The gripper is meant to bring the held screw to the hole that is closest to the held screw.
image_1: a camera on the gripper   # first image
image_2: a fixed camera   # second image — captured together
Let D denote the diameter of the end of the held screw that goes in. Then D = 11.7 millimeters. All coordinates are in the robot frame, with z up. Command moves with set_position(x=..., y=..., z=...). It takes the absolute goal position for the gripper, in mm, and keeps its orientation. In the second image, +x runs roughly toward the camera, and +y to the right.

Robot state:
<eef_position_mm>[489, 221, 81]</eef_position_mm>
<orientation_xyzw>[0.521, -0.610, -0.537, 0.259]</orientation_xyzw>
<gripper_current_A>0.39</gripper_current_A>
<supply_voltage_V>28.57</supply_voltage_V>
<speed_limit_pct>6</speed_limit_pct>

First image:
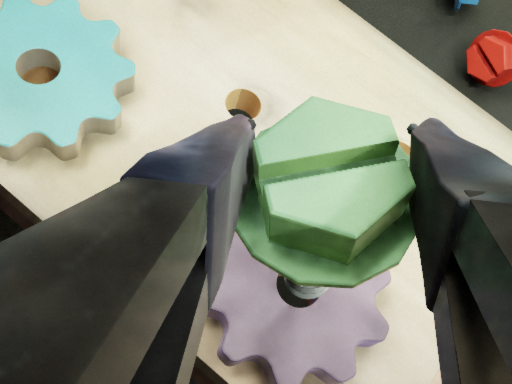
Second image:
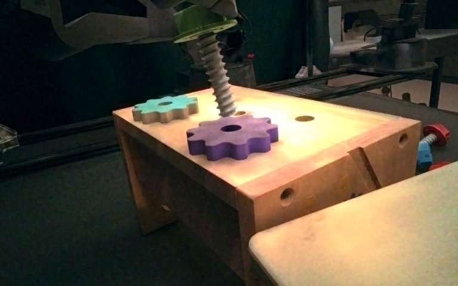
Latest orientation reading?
[0.521, -0.610, -0.537, 0.259]
